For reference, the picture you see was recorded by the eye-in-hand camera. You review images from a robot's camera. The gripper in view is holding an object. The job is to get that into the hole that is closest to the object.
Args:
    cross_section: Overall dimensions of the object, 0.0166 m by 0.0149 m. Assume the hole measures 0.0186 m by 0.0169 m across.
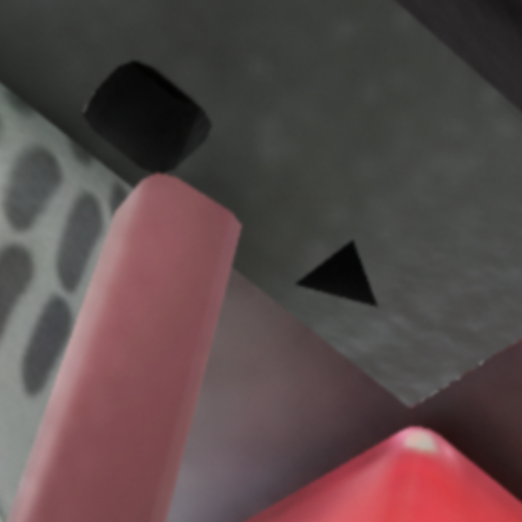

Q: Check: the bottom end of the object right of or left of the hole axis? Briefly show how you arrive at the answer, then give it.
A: Leading end at [176, 225], hole at [146, 119]
Gap along the axis ≈ 29.7 mm
Pushed straight in, it lands at [222, 113]
Its miss has a component of 67.1 px right
Scale that way ≈ 6.22 px/mm
Offset = 67.1 / 6.22 = 10.8 mm
Answer: right
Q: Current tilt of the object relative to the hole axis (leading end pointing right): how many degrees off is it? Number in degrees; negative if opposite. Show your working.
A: Leading end at [176, 225]
50 mm back along its center line: [96, 487]
If it were straight, that would be at [73, 473]
The difference has a component of 26.7 px right
At about 8.27 px/mm, that's 26.7 / 8.27 = 3.2 mm
Its rear end leans asin(3.2 / 50) = 4° that way, so its leading end points left
Answer: -4
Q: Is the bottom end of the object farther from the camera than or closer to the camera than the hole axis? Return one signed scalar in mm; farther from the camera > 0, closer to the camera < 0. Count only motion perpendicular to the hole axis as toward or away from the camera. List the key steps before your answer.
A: Leading end at [176, 225], hole at [146, 119]
Gap along the axis ≈ 29.7 mm
Pushed straight in, it lands at [222, 113]
Its miss has a component of 36.3 px closer to the camera
Scale that way ≈ 5.12 px/mm
Offset = 36.3 / 5.12 = 7.1 mm
Answer: -7.1
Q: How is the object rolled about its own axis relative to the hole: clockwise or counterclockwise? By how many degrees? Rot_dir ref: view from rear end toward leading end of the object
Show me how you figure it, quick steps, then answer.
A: Across its leading end, its midline runs from [128, 195] to [223, 254]
Matched to the hole, that would run from [131, 192] to [220, 257]
So it's rolled about 5° counterclockwise
Answer: counterclockwise, 5°
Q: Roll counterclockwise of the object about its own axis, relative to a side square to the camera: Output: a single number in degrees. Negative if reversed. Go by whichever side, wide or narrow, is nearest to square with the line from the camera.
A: -20
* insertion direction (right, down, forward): [0.30, -0.67, 0.69]
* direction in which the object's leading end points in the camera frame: [0.24, -0.70, 0.67]
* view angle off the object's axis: 41°
